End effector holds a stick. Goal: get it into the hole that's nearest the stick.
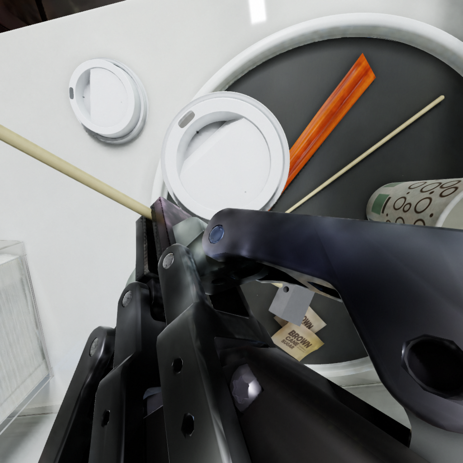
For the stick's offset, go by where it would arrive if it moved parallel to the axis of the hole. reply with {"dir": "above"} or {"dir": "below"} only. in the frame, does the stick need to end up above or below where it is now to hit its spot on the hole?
{"dir": "above"}
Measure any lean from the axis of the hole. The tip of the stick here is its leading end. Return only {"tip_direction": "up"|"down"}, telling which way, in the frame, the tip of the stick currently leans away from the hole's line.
{"tip_direction": "up"}
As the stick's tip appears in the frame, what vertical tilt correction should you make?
Tip tilted down
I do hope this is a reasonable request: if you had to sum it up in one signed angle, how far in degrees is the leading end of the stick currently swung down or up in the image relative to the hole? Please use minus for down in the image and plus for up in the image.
+3.7°
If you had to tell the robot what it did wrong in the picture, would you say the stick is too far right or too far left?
I'd say it's too far right.
